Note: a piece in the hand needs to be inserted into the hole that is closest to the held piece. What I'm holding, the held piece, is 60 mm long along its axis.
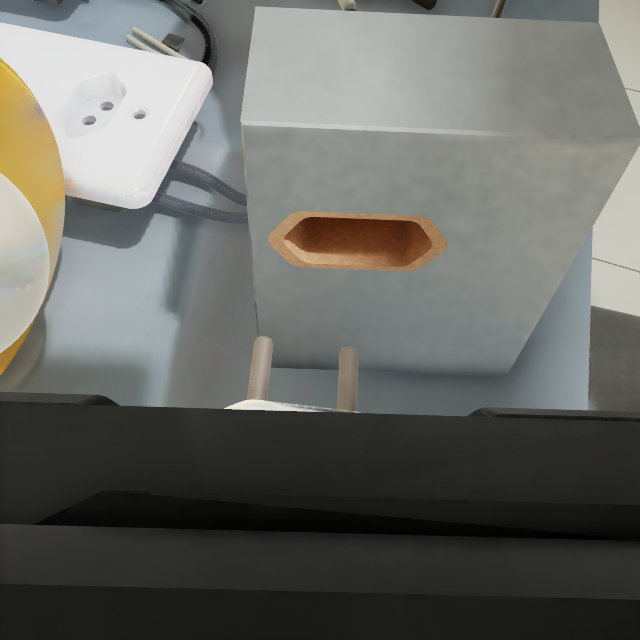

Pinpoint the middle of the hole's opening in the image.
(357, 243)
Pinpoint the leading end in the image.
(306, 343)
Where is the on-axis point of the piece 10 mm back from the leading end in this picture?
(304, 382)
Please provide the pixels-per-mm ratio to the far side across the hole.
2.5
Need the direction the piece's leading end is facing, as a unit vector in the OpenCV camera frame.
[0.05, -0.83, 0.55]
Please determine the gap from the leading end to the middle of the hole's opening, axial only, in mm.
31.2
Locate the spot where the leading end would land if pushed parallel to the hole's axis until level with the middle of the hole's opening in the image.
(310, 241)
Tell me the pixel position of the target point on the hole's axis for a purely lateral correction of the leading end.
(359, 345)
